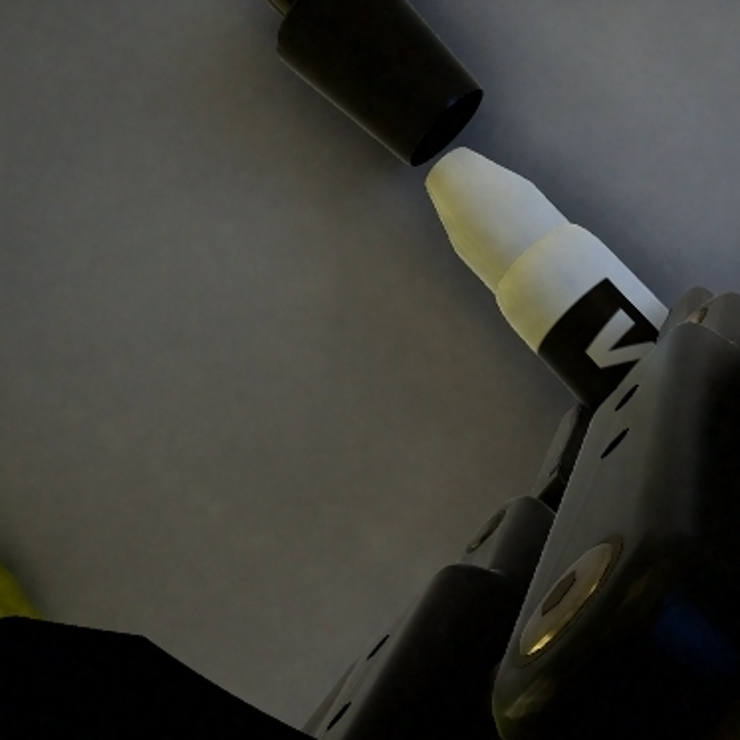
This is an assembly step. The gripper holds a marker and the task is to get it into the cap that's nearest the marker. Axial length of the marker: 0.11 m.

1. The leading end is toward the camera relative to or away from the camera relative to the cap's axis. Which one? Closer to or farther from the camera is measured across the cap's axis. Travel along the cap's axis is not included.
Toward

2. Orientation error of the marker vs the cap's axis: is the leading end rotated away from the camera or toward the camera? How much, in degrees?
Away, 10°

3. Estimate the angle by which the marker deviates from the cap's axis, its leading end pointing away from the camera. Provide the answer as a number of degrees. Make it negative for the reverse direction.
10

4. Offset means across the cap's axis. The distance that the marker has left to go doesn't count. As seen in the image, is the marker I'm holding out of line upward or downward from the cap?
downward

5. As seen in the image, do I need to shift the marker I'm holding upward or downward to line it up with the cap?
upward

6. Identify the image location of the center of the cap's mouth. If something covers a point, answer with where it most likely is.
[445, 126]

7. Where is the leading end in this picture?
[447, 168]

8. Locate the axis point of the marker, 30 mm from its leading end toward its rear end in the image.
[590, 320]

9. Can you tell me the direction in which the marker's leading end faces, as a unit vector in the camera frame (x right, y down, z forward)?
[-0.68, -0.73, 0.12]

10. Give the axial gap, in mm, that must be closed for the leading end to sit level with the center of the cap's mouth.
4.7 mm

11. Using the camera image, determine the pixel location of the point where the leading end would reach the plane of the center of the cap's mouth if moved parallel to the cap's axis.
[423, 144]

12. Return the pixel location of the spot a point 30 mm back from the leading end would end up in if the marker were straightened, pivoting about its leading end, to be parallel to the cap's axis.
[599, 317]
